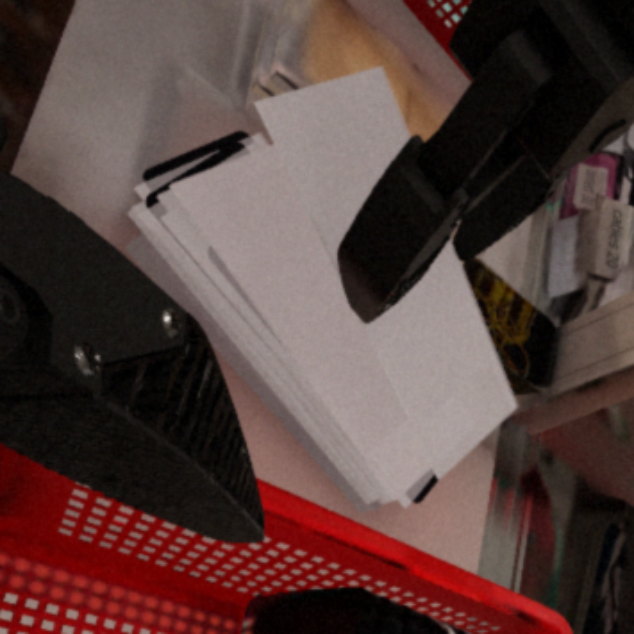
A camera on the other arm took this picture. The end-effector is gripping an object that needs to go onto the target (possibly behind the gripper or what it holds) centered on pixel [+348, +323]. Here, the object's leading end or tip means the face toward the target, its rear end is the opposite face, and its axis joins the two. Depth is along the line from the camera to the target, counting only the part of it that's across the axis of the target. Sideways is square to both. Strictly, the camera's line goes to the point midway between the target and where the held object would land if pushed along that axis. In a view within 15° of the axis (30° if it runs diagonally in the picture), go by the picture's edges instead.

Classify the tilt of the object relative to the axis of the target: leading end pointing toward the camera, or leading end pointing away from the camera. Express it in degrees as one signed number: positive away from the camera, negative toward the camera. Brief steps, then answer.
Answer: If it were straight, the object would be seen about 47° from end-on
It's seen about 49° from end-on
Its rear end leans 49 - 47 = 2° away from the camera, so its leading end points toward the camera
So: -2
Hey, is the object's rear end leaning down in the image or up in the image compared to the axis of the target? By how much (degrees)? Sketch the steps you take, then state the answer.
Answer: Leading end at (410,284)
10 mm back along its center line: (424,279)
If it were straight, that would be at (422,276)
The difference has a component of 4.1 px down in the image
At about 2.24 px/mm, that's 4.1 / 2.24 = 1.8 mm
Its rear end leans asin(1.8 / 10) = 10° that way, so its leading end points up in the image
So: 10° down
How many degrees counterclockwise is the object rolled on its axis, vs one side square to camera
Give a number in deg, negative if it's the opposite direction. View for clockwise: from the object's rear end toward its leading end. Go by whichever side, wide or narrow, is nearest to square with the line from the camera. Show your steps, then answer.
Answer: Across its leading end, its midline runs from (321,83) to (479,441)
Square to the camera, that would run from (339,80) to (468,449)
So it's rolled about 8° counterclockwise
So: 8
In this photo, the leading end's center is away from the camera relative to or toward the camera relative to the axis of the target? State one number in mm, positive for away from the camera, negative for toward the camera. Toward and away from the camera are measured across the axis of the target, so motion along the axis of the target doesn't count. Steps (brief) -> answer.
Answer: Leading end at (410,284), target at (348,323)
Gap along the axis ≈ 49.1 mm
Pushed straight on, it lands at (356,320)
Its miss has a component of 8.2 px away from the camera
Scale that way ≈ 1.34 px/mm
Offset = 8.2 / 1.34 = 6.1 mm
So: 6.1
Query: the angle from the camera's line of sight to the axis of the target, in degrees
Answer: 42
